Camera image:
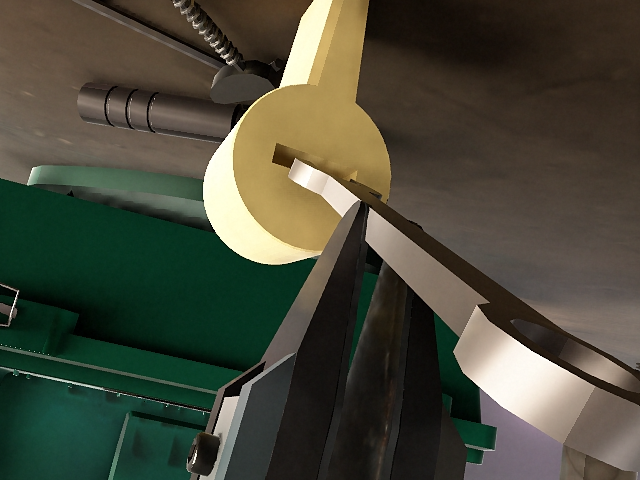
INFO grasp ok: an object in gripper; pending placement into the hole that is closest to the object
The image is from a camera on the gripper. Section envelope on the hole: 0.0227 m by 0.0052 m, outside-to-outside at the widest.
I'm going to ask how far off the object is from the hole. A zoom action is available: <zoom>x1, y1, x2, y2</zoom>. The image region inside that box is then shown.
<zoom>190, 0, 570, 380</zoom>
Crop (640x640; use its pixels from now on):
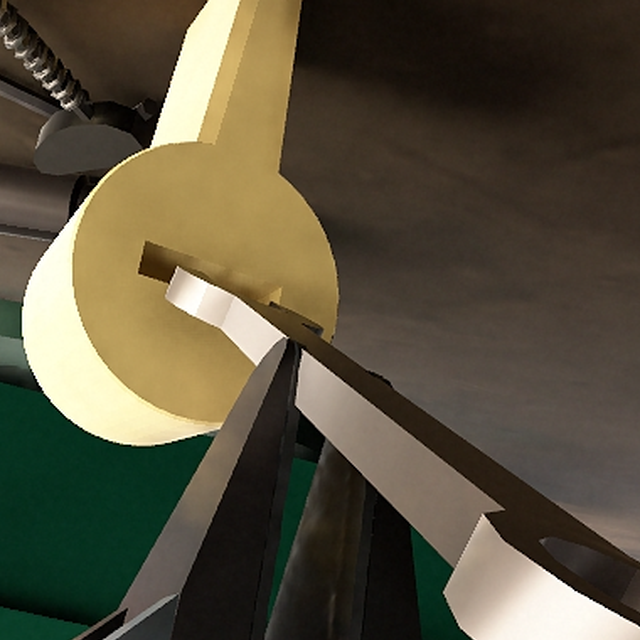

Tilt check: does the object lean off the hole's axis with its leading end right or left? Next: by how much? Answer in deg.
Right, 10 degrees

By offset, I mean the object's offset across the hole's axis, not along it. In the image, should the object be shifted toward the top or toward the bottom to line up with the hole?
Toward the top

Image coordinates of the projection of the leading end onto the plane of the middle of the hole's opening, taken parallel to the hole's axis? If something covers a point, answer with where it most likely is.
[223, 305]

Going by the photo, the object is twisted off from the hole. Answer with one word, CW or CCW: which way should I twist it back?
CCW

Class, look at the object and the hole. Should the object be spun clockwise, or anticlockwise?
anticlockwise

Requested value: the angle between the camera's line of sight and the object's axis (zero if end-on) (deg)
15 degrees

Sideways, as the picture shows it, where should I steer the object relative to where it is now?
Further left

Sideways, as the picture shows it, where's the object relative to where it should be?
Too far right

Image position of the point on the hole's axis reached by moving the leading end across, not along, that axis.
[219, 275]

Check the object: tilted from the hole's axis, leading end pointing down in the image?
No

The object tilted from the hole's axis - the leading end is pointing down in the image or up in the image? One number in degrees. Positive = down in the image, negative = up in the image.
-23

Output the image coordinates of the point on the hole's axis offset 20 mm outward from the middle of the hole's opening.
[267, 243]

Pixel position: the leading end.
[231, 300]

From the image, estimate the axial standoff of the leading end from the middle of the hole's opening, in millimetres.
3 mm

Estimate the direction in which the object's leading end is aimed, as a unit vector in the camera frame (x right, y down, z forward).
[-0.18, -0.26, 0.95]

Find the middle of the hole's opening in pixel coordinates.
[212, 280]

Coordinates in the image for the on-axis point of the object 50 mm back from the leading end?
[329, 383]
